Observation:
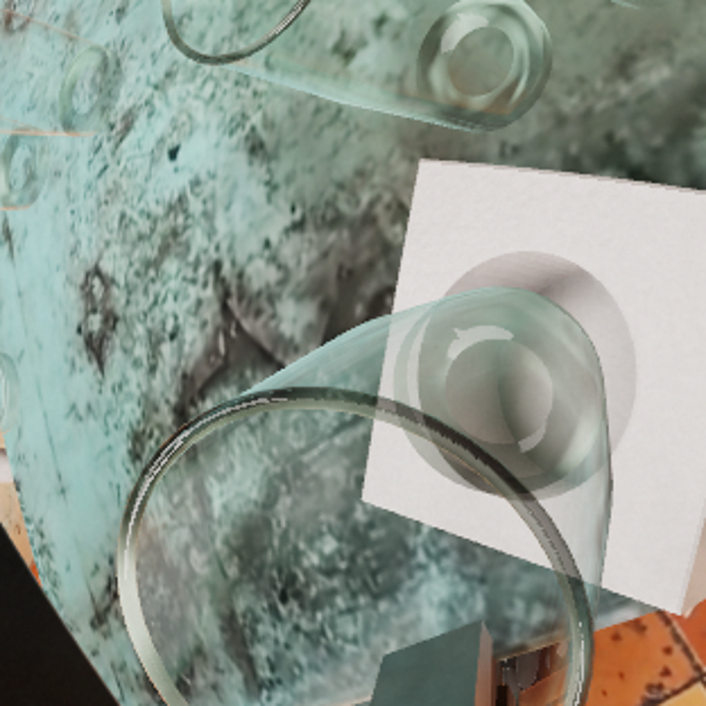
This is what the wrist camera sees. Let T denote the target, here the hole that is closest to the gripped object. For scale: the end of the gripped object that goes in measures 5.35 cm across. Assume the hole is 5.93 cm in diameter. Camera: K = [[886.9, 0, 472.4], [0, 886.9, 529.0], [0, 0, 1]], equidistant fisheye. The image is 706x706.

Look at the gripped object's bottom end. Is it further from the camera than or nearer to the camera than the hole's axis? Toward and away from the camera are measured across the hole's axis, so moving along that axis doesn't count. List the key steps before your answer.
Leading end at [503, 385], hole at [519, 375]
Gap along the axis ≈ 10.7 mm
Pushed straight in, it lands at [526, 385]
Its miss has a component of 7.6 px nearer to the camera
Scale that way ≈ 3.72 px/mm
Offset = 7.6 / 3.72 = 2.0 mm
Answer: nearer
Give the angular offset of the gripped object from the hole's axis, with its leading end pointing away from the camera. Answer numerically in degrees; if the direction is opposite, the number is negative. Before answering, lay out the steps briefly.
Leading end at [503, 385]
50 mm back along its center line: [449, 463]
If it were straight, that would be at [359, 383]
The difference has a component of 75.3 px nearer to the camera
At about 4.58 px/mm, that's 75.3 / 4.58 = 16.4 mm
Its rear end leans asin(16.4 / 50) = 19° that way, so its leading end points further from the camera
Answer: 19
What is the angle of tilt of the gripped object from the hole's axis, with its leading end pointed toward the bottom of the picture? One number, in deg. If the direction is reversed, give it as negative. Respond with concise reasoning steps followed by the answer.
Leading end at [503, 385]
50 mm back along its center line: [449, 463]
If it were straight, that would be at [359, 383]
The difference has a component of 76.8 px toward the bottom of the picture
At about 5.71 px/mm, that's 76.8 / 5.71 = 13.5 mm
Its rear end leans asin(13.5 / 50) = 16° that way, so its leading end points toward the top of the picture
Answer: -16
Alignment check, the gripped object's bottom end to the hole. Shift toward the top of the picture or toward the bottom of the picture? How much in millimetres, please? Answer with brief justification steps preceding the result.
Leading end at [503, 385], hole at [519, 375]
Gap along the axis ≈ 10.7 mm
Pushed straight in, it lands at [526, 385]
Its miss has a component of 9.5 px toward the bottom of the picture
Scale that way ≈ 4.25 px/mm
Offset = 9.5 / 4.25 = 2.2 mm
Answer: up, 2.2 mm
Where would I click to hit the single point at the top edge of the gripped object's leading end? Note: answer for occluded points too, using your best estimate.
[500, 285]
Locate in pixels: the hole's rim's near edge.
[636, 380]
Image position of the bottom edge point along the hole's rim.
[515, 500]
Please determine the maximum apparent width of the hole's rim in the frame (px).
250 px
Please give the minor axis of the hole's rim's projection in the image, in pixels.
218 px
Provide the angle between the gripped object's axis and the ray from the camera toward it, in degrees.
19°
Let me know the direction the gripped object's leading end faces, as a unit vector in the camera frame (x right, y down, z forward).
[0.22, -0.42, 0.88]
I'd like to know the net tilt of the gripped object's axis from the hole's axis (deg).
25°
